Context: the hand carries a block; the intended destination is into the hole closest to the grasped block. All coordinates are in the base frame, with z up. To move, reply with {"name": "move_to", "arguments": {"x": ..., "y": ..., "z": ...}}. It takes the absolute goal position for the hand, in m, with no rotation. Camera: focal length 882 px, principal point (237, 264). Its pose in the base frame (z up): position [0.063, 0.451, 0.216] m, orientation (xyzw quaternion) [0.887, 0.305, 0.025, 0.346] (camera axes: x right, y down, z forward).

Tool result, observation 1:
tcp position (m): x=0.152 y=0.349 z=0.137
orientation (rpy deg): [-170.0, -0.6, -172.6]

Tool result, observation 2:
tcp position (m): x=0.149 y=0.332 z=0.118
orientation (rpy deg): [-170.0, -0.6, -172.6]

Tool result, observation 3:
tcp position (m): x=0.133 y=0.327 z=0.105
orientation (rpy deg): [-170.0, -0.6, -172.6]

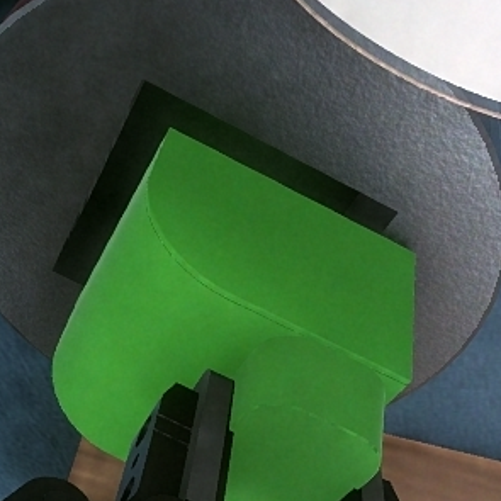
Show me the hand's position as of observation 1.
x=0.152 y=0.349 z=0.137
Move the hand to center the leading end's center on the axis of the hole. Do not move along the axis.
{"name": "move_to", "arguments": {"x": 0.124, "y": 0.330, "z": 0.105}}
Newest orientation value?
[-170.0, -0.6, -172.6]
